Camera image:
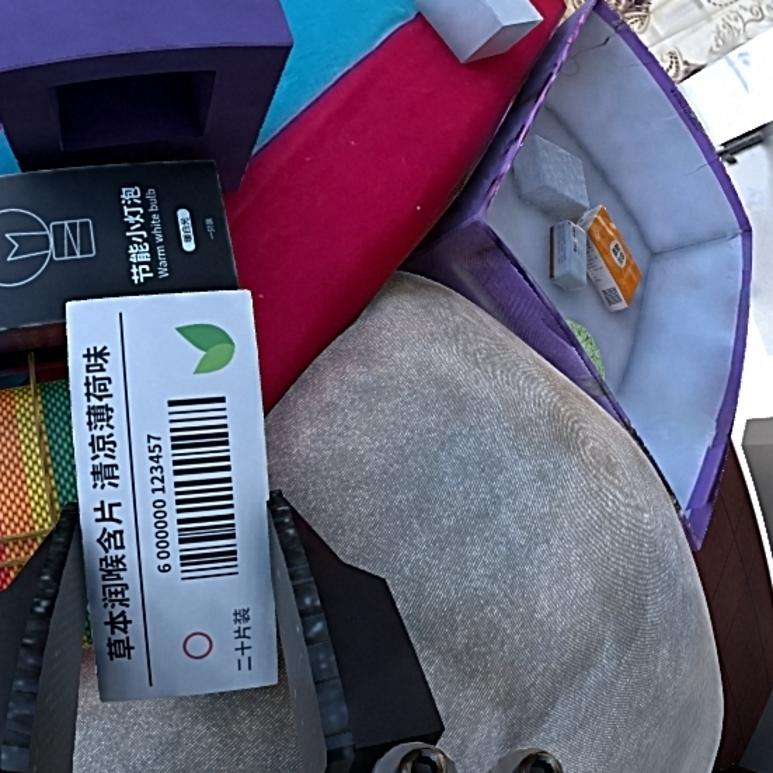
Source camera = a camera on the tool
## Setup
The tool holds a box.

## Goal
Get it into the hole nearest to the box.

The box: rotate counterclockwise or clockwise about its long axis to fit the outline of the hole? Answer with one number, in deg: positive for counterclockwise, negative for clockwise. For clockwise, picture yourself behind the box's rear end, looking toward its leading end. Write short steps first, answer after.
Across its leading end, its midline runs from x=73, y=316 to x=238, y=305
Matched to the hole, that would run from x=73, y=317 to x=238, y=305
So it's rolled about 1° clockwise
Answer: 1
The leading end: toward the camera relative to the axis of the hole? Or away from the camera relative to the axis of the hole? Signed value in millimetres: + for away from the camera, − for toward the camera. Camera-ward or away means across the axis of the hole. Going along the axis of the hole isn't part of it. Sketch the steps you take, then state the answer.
Leading end at x=156, y=310, hole at x=131, y=112
Gap along the axis ≈ 46.8 mm
Pushed straight in, it lands at x=129, y=114
Its miss has a component of 1.2 px away from the camera
Scale that way ≈ 2.37 px/mm
Offset = 1.2 / 2.37 = 0.5 mm
Answer: 0.5
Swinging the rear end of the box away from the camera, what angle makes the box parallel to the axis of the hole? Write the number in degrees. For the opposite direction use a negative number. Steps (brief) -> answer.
If it were straight, the box would be seen about 77° from end-on
It's seen about 76° from end-on
Its rear end leans 77 - 76 = 1° toward the camera, so its leading end points away from the camera
Answer: 1
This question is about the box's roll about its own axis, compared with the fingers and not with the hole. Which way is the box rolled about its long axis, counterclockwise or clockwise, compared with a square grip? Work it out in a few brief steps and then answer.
Across its leading end, its midline runs from x=73, y=316 to x=238, y=305
Square in the fingers, that would run from x=74, y=318 to x=239, y=303
So it's rolled about 5° clockwise
Answer: clockwise
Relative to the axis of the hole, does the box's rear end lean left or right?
left
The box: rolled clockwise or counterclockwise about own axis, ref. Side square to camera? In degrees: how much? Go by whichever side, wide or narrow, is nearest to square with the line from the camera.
3 deg clockwise
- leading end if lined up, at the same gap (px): x=159, y=309
